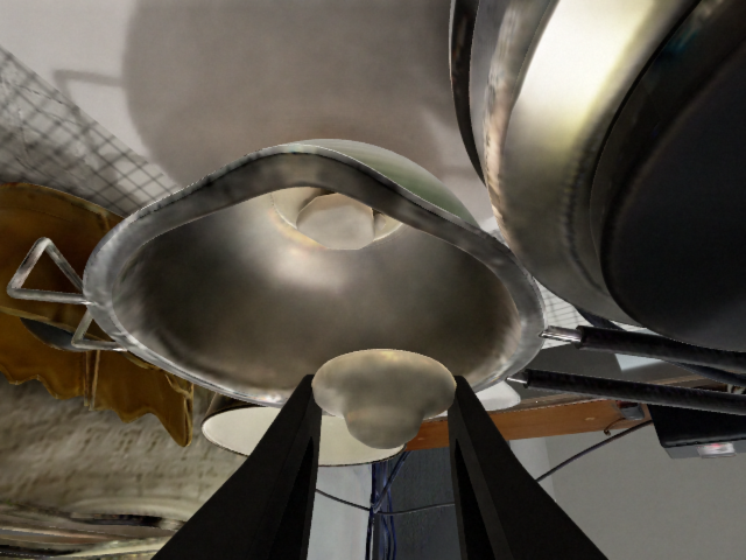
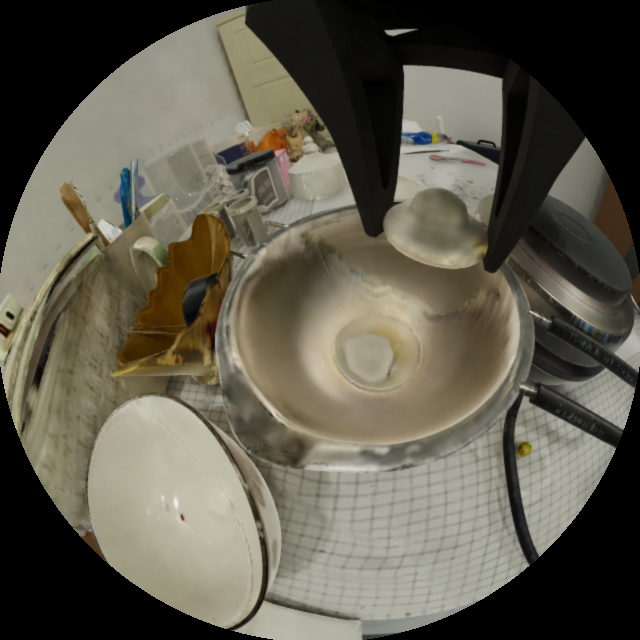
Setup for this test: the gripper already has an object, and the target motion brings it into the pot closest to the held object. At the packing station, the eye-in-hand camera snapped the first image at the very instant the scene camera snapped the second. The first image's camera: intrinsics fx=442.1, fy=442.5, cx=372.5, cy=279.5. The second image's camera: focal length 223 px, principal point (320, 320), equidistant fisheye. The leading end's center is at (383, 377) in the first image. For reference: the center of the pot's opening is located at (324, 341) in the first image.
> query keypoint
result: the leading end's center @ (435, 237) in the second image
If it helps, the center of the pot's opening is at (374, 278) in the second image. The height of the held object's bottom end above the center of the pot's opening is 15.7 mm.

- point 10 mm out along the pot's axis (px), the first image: (320, 372)
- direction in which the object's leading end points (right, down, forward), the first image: [0.02, -0.80, 0.59]
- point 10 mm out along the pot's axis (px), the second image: (373, 256)
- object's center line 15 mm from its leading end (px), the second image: (441, 196)
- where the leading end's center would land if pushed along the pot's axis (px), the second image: (429, 272)
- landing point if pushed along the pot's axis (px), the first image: (385, 323)
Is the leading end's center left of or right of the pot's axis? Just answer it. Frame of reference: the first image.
right
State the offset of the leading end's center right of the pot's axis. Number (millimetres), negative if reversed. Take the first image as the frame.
17.0
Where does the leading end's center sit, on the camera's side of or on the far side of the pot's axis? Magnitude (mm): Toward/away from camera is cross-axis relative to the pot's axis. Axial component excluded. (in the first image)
camera's side, 13.4 mm
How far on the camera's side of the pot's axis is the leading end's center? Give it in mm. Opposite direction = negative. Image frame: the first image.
13.4
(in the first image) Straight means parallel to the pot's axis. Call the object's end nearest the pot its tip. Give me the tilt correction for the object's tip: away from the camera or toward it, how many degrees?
Toward the camera, 2°
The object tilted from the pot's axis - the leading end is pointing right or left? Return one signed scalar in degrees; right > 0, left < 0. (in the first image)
-1
